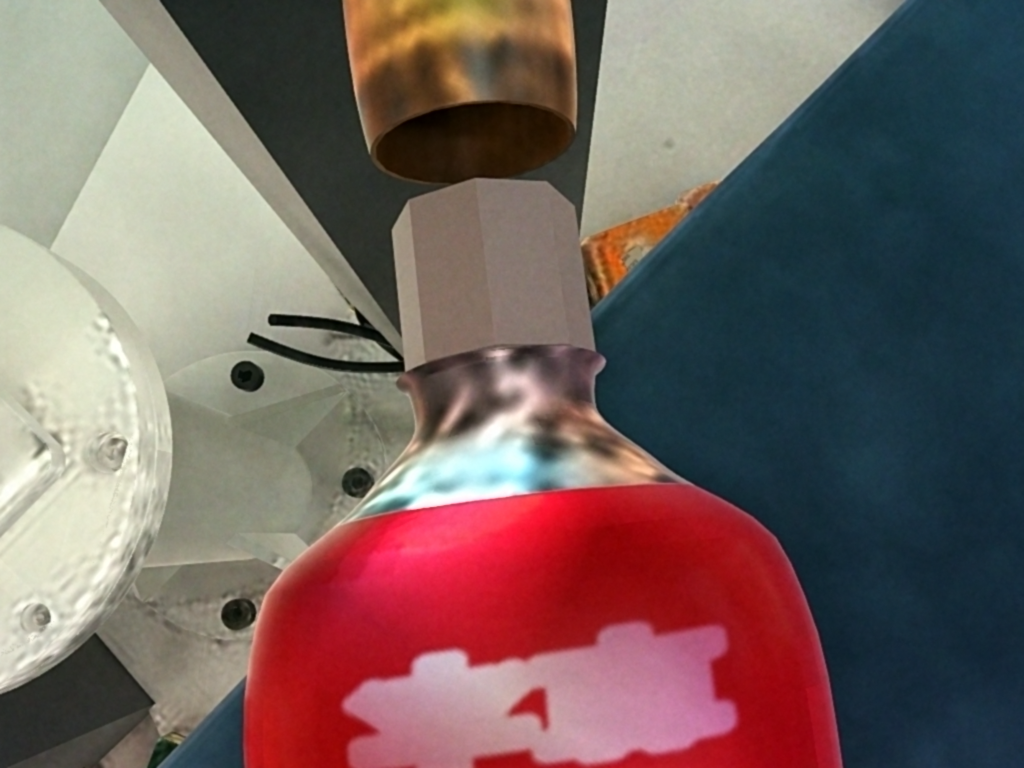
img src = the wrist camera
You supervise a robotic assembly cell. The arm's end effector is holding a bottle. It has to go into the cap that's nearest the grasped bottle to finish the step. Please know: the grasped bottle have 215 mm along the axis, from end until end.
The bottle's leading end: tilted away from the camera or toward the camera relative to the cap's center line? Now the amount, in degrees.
4° away

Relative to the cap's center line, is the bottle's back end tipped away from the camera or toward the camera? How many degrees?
4° toward

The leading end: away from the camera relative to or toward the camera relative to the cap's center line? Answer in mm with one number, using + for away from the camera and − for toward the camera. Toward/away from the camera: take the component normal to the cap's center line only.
3.2

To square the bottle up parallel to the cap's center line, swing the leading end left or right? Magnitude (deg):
0°

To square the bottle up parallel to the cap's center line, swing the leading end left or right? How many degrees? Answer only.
0°

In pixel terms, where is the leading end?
(483, 217)

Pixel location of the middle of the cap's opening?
(473, 146)

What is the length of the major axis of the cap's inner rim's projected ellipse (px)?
195

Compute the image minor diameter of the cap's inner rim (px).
78

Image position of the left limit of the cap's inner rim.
(376, 157)

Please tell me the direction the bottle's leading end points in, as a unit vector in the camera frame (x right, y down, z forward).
[-0.11, -0.97, 0.23]

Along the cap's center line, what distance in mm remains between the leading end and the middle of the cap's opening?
8.9 mm

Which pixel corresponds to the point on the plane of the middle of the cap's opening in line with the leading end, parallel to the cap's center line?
(475, 155)
